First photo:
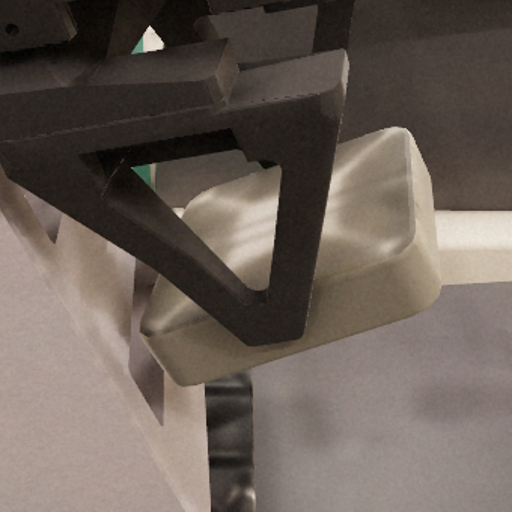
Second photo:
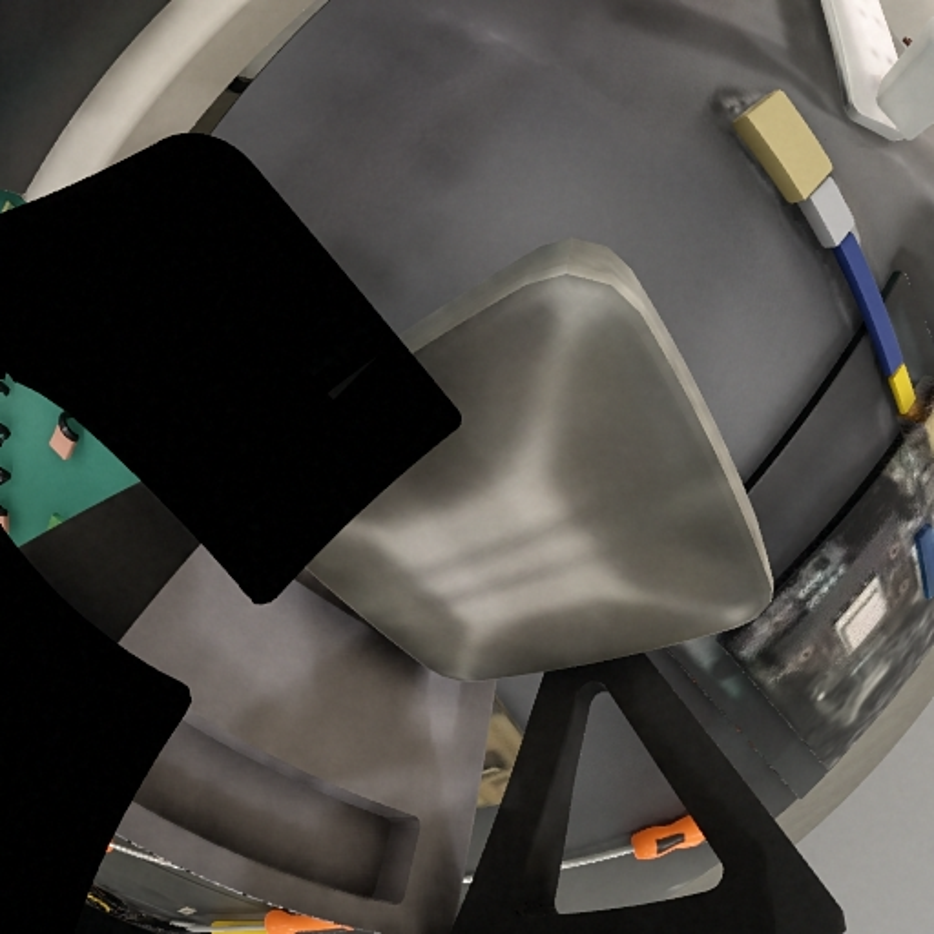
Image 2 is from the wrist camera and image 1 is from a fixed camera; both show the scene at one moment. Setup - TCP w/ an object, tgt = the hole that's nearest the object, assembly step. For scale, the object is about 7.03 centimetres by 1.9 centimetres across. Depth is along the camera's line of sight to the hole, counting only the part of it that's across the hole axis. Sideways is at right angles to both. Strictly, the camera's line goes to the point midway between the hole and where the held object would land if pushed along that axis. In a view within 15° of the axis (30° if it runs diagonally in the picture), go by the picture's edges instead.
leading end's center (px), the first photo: [177, 285]
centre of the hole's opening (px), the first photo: [149, 319]
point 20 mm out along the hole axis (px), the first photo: [215, 292]
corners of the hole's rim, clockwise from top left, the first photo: [137, 228], [164, 280], [163, 430], [128, 370]
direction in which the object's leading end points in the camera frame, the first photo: [-0.94, 0.32, 0.14]
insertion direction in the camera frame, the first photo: [-0.93, 0.36, -0.12]
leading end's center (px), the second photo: [360, 572]
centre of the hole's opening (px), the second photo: [347, 571]
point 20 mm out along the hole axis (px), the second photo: [389, 532]
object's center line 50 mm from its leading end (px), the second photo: [566, 498]
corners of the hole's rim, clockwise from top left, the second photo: [246, 459], [467, 612], [453, 675], [201, 513]
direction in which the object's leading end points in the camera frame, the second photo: [-0.78, 0.36, 0.52]
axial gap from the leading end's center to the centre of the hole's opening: 11.5 mm
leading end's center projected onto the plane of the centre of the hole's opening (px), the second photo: [337, 592]
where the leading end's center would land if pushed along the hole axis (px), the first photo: [138, 300]
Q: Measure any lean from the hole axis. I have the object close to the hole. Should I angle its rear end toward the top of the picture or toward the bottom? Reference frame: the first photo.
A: Top
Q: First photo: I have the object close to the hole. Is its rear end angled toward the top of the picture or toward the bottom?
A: Bottom
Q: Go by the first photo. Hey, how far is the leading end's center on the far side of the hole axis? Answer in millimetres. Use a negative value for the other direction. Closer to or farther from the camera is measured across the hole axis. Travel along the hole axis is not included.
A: -3.5
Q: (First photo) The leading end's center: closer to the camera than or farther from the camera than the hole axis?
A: closer
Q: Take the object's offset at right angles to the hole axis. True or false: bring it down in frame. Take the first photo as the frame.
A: True
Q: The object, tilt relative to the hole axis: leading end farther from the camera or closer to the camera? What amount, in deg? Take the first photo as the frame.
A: farther, 15°
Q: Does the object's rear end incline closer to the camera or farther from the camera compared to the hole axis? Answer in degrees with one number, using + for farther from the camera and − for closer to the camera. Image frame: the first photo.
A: -15
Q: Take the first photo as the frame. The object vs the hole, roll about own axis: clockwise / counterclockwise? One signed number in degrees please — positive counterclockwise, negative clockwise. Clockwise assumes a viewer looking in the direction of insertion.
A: 0
